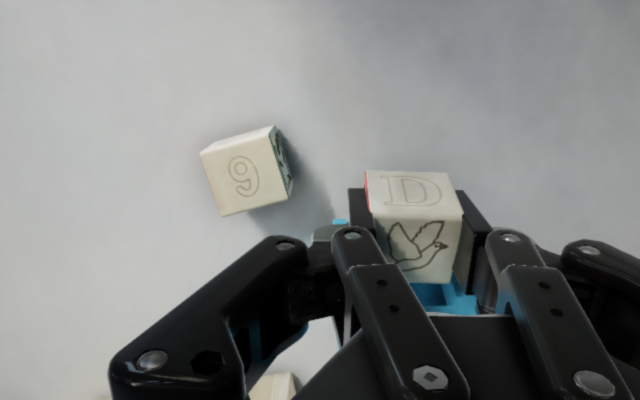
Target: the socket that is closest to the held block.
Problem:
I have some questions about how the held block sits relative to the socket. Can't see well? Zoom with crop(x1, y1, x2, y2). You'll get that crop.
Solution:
crop(290, 160, 510, 380)
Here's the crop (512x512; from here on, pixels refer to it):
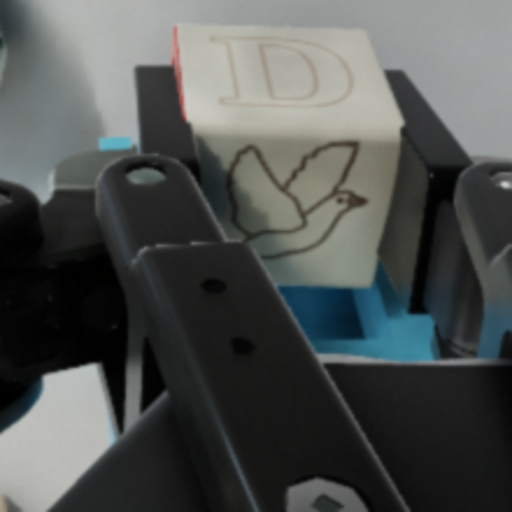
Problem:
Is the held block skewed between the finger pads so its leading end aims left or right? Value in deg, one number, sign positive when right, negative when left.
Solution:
-1
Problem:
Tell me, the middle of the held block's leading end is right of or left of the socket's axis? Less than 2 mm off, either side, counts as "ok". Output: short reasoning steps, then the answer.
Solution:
Leading end at (259, 227), socket at (274, 265)
Gap along the axis ≈ 8.5 mm
Pushed straight in, it lands at (255, 261)
Its miss has a component of 19.4 px left
Scale that way ≈ 6.1 px/mm
Offset = 19.4 / 6.1 = 3.2 mm
Answer: left
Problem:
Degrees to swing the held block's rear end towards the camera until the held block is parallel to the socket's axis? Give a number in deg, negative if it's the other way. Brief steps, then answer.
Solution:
Leading end at (259, 227)
20 mm back along its center line: (274, 125)
If it were straight, that would be at (270, 136)
The difference has a component of 12.5 px farther from the camera
At about 4.41 px/mm, that's 12.5 / 4.41 = 2.8 mm
Its rear end leans asin(2.8 / 20) = 8° that way, so its leading end points closer to the camera
Answer: 8
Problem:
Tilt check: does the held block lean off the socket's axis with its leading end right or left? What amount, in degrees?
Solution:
left, 1°
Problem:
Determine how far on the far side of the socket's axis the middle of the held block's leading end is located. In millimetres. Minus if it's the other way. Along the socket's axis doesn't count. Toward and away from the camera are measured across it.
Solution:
0.1
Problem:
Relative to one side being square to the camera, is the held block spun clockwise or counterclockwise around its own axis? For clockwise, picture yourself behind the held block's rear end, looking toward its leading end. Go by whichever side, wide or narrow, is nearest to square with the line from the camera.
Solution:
counterclockwise
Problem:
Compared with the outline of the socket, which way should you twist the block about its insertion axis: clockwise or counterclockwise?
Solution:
Twist it counterclockwise.
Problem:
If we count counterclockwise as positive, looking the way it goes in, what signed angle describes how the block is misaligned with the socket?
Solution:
-3°
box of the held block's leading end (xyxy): [161, 169, 373, 294]
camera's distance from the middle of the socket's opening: 18.3 cm
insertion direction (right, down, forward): [0.03, 0.76, 0.65]
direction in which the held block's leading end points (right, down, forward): [-0.02, 0.84, 0.54]
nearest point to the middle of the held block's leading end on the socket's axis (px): (279, 230)
